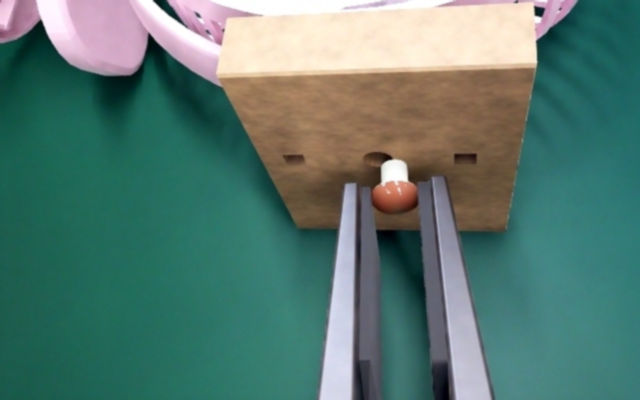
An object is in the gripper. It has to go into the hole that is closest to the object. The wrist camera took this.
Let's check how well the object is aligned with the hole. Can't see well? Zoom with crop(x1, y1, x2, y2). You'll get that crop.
crop(340, 140, 440, 240)
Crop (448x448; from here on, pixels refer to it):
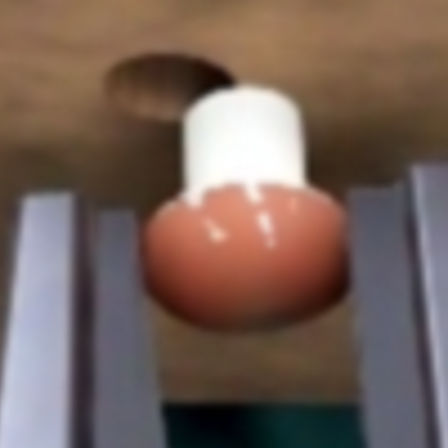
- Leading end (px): (242, 125)
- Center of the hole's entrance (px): (169, 87)
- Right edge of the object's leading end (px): (301, 124)
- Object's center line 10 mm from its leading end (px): (250, 265)
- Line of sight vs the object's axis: 50.9°
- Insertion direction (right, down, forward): [0.09, -0.90, 0.42]
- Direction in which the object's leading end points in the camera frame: [0.03, -0.80, 0.59]
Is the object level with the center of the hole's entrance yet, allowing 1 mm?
Yes
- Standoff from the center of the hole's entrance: 0.9 mm
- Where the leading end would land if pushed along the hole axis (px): (243, 112)
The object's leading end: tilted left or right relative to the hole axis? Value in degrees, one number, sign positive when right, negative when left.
-4.5
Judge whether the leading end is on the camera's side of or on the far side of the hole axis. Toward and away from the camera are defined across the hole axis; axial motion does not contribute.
Far side
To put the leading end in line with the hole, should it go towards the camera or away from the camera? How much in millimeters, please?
Towards, 2.5 mm
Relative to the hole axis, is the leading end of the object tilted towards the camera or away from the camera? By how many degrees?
Away, 11.2°
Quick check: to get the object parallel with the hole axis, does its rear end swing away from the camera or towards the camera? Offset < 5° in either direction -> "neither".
Away
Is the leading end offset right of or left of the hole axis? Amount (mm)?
Right, 4.2 mm
